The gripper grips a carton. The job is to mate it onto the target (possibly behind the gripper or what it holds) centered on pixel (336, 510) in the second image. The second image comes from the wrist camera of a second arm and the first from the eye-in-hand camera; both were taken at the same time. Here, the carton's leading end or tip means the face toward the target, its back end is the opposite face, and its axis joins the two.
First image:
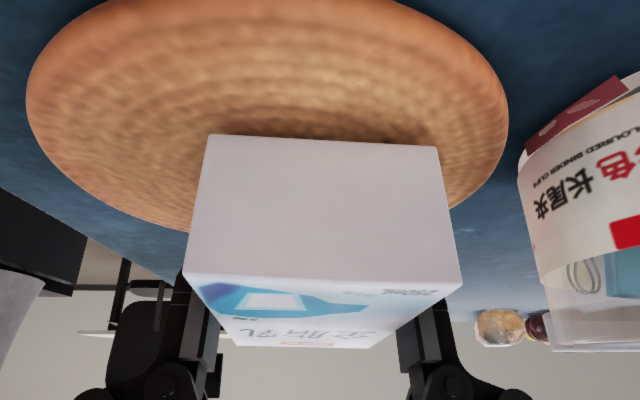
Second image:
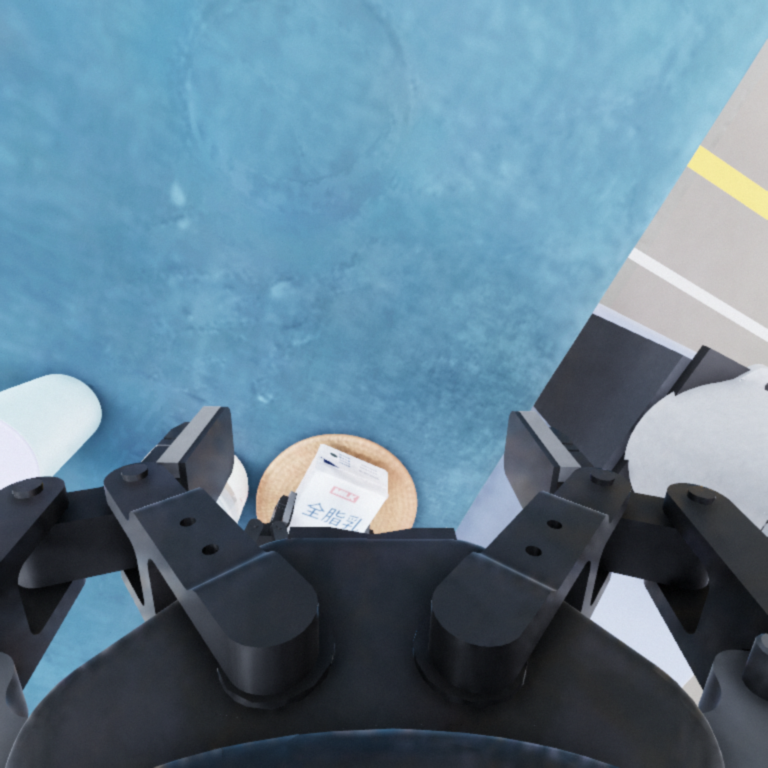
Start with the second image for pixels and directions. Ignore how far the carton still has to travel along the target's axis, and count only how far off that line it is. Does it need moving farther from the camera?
Yes.

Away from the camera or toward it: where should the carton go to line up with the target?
Away from it

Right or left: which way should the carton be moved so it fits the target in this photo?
right

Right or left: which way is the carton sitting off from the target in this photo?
left

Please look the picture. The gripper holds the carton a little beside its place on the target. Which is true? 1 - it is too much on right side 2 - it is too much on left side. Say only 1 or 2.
2

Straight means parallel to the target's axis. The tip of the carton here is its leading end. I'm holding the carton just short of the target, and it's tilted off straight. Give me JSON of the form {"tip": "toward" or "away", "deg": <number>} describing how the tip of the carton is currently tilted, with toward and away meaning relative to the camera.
{"tip": "toward", "deg": 7}

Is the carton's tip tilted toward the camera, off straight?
Yes.

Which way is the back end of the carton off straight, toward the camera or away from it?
Away from the camera, by 7°.
